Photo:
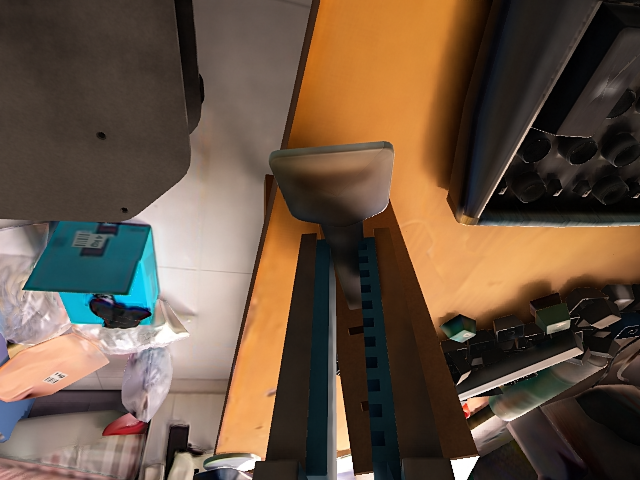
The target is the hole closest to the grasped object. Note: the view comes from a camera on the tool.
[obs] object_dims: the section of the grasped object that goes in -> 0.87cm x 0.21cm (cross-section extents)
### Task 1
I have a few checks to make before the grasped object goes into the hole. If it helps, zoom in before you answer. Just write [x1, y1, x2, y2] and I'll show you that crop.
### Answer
[290, 220, 450, 380]
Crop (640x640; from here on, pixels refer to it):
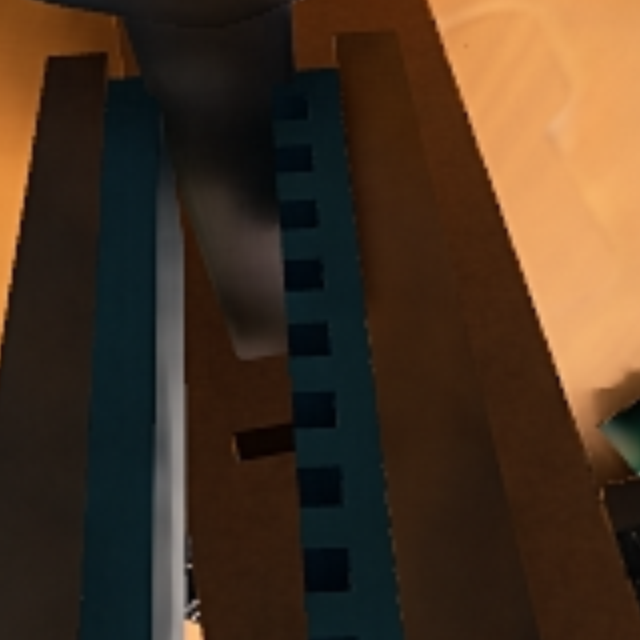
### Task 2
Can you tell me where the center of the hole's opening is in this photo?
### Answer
(288, 437)
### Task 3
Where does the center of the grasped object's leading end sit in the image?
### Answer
(271, 348)
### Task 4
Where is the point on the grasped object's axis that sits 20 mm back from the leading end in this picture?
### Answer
(247, 202)
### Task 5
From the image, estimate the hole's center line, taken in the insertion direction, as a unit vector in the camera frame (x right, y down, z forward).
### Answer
[0.17, 0.66, 0.73]
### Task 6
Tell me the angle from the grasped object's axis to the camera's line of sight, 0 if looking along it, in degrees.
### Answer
28
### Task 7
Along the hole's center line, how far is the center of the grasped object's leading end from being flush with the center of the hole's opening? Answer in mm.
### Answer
18 mm
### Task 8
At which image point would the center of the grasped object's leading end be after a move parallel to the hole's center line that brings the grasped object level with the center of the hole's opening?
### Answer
(293, 465)
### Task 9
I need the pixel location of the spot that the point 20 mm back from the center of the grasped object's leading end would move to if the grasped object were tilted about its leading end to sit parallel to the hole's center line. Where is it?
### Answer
(240, 183)
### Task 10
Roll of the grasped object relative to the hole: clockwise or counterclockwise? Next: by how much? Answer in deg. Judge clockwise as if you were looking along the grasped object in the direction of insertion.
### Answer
7 degrees clockwise
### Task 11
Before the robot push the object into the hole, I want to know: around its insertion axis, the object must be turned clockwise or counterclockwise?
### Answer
Counterclockwise
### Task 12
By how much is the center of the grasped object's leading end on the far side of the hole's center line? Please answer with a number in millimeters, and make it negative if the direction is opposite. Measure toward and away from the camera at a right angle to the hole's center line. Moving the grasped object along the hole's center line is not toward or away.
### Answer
-3
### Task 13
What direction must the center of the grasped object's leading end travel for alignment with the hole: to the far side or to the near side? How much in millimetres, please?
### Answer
3 mm to the far side
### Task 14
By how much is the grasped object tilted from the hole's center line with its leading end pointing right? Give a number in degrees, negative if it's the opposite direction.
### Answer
-1
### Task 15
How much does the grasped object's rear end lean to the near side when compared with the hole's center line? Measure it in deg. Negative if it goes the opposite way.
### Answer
4
